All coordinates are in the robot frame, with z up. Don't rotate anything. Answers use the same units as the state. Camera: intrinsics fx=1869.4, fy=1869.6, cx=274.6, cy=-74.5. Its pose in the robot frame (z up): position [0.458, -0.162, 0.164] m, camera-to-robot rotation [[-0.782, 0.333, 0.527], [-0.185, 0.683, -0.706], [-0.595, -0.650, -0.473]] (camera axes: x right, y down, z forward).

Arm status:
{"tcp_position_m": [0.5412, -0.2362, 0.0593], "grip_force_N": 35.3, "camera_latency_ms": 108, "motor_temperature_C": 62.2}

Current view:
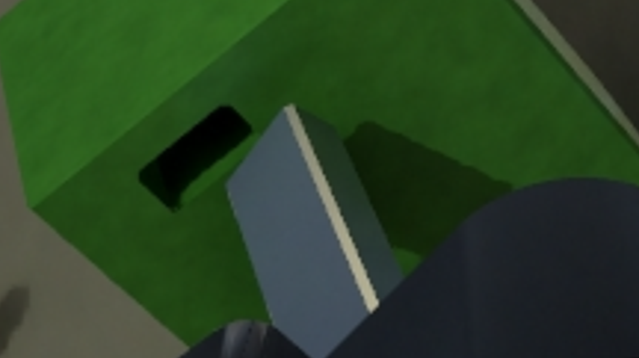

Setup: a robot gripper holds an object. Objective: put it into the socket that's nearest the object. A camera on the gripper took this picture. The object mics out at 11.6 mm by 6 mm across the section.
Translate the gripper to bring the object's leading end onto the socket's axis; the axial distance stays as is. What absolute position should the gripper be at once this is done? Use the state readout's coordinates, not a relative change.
[0.5472, -0.2328, 0.0621]

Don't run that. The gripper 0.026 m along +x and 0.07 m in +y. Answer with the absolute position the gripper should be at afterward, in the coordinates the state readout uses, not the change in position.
[0.5672, -0.1662, 0.0593]
